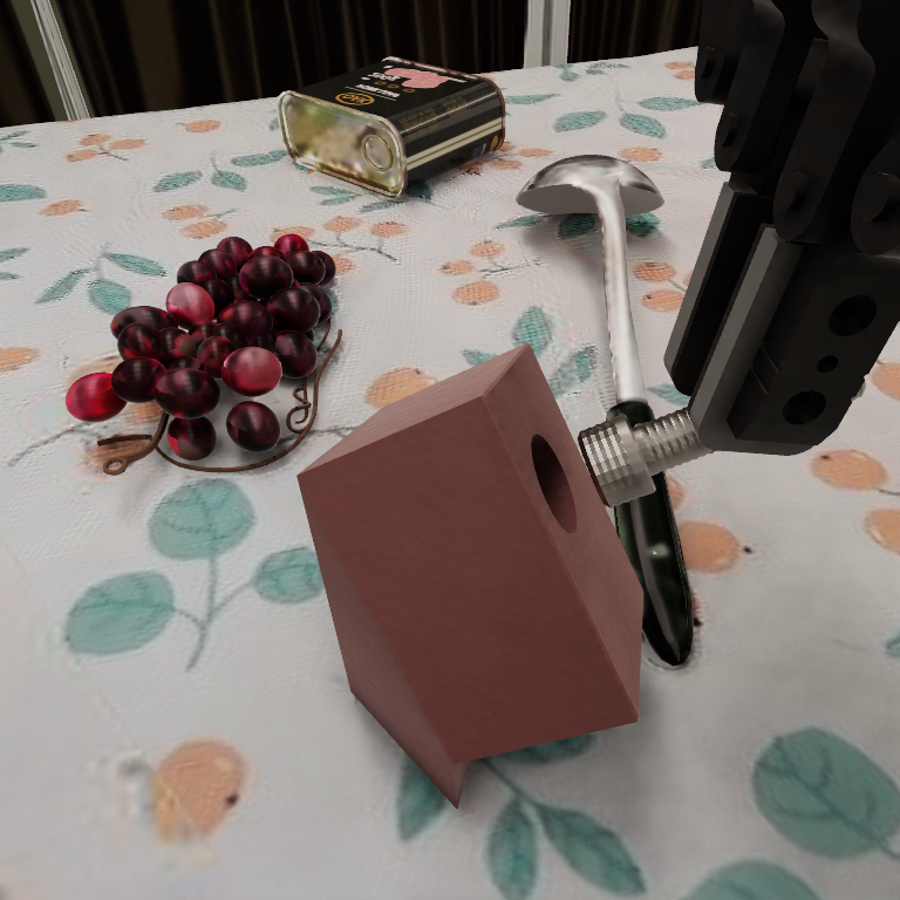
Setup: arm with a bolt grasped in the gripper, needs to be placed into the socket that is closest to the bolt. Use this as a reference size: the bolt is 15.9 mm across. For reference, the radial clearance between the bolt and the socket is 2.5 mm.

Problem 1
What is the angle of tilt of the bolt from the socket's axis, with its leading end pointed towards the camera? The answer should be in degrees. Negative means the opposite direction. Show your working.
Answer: If it were straight, the bolt would be seen about 78° from end-on
It's seen about 86° from end-on
Its back end leans 86 - 78 = 8° further from the camera, so its leading end points nearer to the camera
Final answer: 8
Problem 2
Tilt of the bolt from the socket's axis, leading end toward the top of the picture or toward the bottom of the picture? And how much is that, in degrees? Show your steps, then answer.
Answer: Leading end at (591, 471)
10 mm back along its center line: (641, 451)
If it were straight, that would be at (640, 452)
The difference has a component of 0.7 px toward the top of the picture
At about 5.34 px/mm, that's 0.7 / 5.34 = 0.1 mm
Its back end leans asin(0.1 / 10) = 1° that way, so its leading end points toward the bottom of the picture
Final answer: Down, 1°
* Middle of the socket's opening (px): (554, 483)
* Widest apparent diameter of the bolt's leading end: 84 px
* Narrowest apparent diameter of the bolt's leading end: 6 px
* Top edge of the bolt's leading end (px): (575, 432)
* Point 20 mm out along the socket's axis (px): (652, 447)
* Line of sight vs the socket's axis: 75°
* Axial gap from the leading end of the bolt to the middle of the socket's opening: 7.8 mm
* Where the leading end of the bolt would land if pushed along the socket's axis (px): (554, 484)
